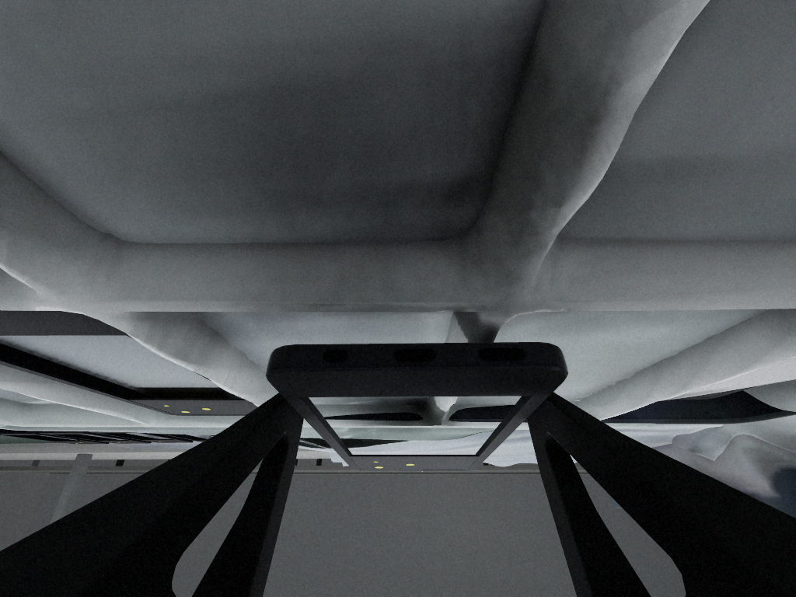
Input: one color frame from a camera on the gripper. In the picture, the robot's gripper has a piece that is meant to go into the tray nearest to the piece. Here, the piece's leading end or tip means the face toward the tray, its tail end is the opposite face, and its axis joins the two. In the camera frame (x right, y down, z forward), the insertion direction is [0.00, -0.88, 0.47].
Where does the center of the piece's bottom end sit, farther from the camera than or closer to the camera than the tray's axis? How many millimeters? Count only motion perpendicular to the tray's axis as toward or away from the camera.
farther, 1.1 mm

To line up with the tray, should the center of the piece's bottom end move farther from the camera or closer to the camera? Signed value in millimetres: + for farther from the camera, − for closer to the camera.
-1.1

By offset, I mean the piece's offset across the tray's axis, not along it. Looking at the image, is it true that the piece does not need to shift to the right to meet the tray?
Yes

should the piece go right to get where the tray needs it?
no

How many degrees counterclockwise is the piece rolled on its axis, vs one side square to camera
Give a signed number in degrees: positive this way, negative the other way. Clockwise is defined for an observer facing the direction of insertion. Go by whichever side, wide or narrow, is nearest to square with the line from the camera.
0

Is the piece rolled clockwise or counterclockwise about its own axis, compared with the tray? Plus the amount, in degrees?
counterclockwise, 1 deg

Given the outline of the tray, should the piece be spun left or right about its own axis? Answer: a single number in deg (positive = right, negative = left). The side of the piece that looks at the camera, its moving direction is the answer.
1

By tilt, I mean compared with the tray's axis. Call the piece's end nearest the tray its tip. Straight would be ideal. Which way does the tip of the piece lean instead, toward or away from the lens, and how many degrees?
Away from the lens, 6°

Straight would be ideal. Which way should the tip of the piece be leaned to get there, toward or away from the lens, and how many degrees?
Toward the lens, 6°

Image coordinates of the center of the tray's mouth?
[346, 395]

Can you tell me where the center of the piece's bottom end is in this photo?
[413, 426]

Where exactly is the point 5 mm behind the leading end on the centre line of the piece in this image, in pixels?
[414, 438]

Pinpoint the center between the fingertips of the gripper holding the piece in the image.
[414, 399]

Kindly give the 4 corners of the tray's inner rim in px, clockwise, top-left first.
[90, 311], [495, 309], [435, 424], [296, 424]

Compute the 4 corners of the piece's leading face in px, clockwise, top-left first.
[261, 343], [571, 340], [473, 458], [353, 458]

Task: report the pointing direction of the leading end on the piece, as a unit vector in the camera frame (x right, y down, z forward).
[0.01, -0.83, 0.56]

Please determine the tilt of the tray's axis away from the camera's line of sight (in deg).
78 deg

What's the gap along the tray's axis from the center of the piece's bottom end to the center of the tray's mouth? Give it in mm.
12.5 mm

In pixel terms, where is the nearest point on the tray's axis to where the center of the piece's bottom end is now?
[344, 425]

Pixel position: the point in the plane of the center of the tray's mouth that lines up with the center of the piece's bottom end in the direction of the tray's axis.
[413, 397]

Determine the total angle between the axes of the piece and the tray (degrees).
6 deg
